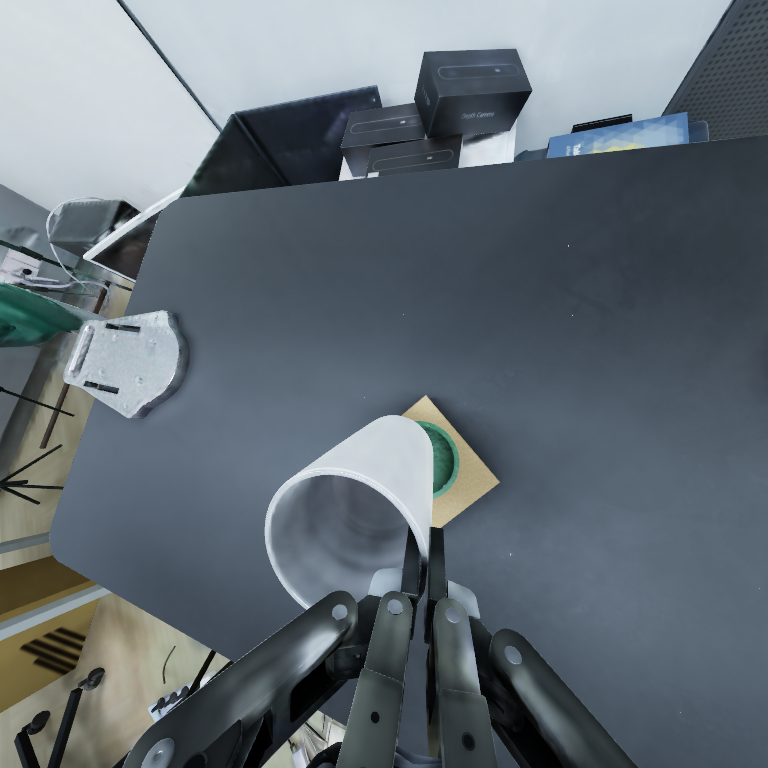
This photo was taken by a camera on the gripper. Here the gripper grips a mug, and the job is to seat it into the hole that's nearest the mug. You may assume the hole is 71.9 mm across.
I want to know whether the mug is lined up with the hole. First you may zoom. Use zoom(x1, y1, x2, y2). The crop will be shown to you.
zoom(310, 300, 610, 600)
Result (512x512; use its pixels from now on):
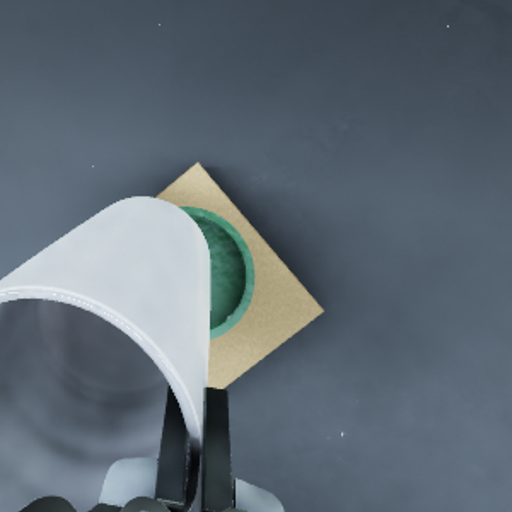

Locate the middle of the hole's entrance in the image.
(186, 272)

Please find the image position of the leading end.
(146, 257)

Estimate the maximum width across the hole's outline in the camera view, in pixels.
121

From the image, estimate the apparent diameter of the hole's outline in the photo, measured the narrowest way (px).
113

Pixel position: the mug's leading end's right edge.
(210, 258)

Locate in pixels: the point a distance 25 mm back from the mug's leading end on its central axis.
(135, 276)

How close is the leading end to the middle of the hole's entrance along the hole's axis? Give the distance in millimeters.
Unclear from nearly end-on: about 20 to 51 mm. A look from the side would help.

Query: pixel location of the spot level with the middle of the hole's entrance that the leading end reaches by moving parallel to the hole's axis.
(162, 254)

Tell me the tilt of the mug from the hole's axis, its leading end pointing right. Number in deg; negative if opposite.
-1

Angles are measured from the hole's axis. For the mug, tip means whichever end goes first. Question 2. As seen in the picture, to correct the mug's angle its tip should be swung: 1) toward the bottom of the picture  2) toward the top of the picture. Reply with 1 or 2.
1

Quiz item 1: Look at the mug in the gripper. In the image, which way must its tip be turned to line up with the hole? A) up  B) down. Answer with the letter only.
B

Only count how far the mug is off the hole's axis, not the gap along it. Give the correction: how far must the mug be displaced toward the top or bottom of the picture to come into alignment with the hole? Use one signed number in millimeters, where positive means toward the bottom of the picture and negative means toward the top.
+10.7 mm

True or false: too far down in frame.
False

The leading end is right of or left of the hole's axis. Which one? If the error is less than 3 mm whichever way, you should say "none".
left

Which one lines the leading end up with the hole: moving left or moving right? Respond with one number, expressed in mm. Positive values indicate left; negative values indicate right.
-15.1
